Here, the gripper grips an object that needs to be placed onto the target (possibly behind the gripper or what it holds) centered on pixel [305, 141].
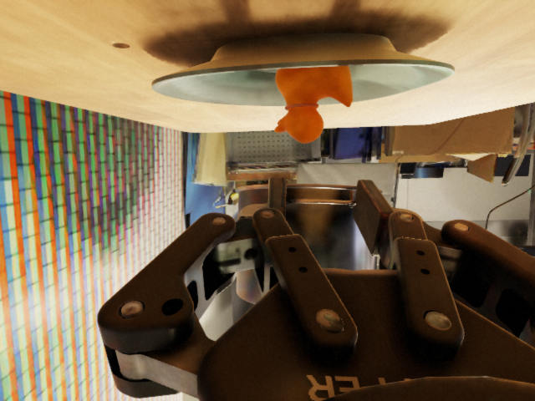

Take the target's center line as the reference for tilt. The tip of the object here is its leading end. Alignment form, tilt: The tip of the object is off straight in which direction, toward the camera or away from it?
The tip is off straight by 11° away from the camera.

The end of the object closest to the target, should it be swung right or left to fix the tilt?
It should be swung left.

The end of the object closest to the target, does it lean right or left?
It leans right.

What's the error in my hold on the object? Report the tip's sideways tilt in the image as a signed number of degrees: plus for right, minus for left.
2°
